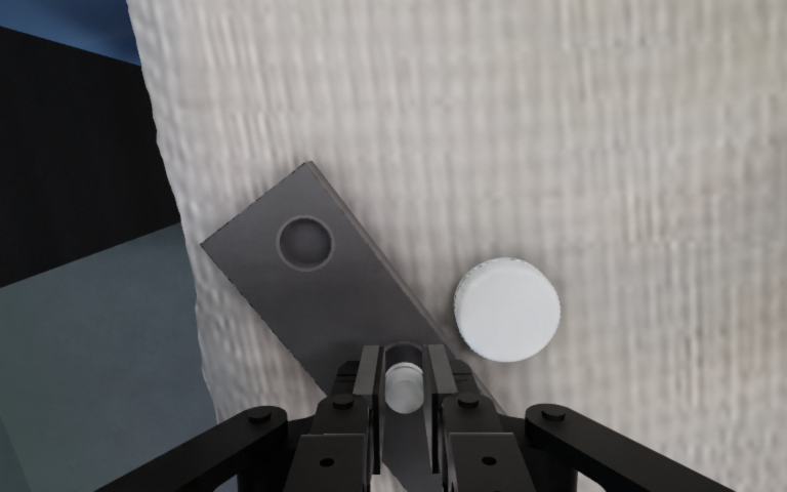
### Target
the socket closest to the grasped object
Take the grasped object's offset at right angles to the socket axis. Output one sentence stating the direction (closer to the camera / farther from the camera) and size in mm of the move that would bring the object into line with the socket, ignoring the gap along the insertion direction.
Move it 3 mm farther from the camera.
